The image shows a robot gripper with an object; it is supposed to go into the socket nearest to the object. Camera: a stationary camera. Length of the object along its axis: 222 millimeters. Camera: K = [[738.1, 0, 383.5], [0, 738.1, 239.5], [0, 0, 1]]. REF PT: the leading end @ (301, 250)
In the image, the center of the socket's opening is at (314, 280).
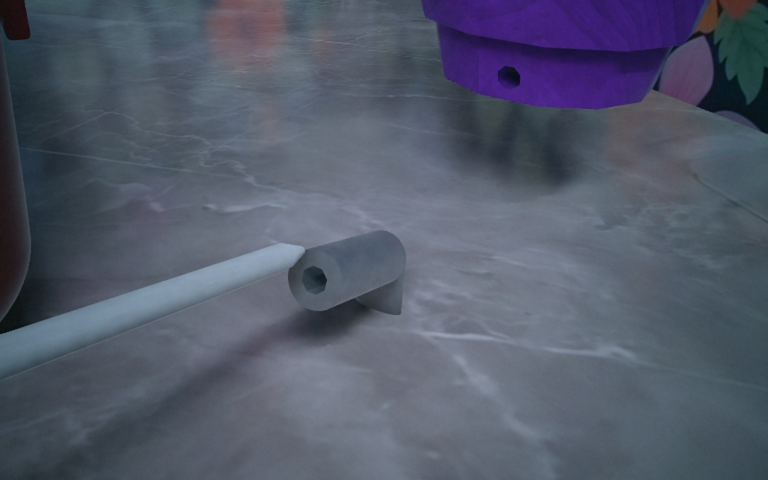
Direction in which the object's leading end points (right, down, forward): [0.45, -0.18, 0.88]
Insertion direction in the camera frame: [0.44, -0.13, 0.89]
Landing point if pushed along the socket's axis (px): (306, 248)
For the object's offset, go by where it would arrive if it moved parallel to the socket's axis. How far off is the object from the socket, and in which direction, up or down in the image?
7.7 mm up
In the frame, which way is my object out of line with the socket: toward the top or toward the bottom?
top
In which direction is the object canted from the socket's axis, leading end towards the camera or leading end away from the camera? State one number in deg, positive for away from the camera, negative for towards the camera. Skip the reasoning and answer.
-1
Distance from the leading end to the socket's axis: 7.7 mm
